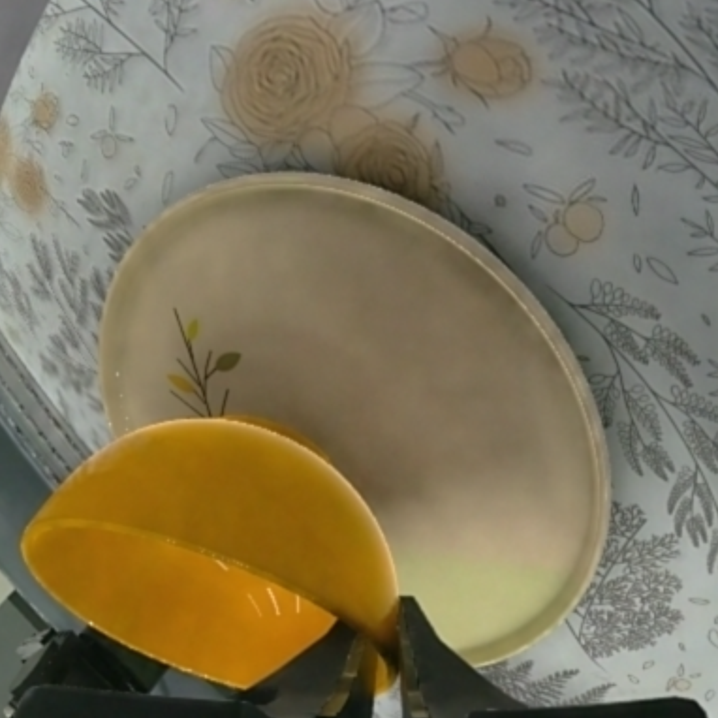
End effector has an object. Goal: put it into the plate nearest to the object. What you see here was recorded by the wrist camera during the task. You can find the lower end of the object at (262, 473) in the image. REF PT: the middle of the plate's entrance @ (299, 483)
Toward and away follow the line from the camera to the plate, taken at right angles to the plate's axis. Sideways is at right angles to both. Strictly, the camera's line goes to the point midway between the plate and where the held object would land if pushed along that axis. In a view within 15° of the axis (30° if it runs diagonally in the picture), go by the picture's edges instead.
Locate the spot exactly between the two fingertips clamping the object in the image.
(386, 584)
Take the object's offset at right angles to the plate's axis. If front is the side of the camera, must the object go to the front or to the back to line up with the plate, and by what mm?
To the back, 6.7 mm.
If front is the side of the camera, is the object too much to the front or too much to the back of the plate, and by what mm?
Too much to the front, 6.7 mm.
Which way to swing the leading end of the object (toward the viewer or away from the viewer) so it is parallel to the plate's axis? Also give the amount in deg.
away, 2 degrees
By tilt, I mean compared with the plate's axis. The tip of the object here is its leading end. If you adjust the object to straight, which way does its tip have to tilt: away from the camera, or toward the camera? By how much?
Away from the camera, 2 degrees
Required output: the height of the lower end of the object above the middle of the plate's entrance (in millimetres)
13.2 mm
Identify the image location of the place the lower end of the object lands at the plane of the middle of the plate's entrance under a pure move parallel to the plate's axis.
(284, 451)
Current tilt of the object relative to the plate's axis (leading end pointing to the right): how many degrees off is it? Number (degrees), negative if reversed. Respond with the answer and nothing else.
-19
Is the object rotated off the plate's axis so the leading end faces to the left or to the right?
left
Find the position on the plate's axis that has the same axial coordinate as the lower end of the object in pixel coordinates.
(278, 505)
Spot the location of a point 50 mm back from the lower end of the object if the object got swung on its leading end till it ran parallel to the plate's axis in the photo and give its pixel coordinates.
(163, 576)
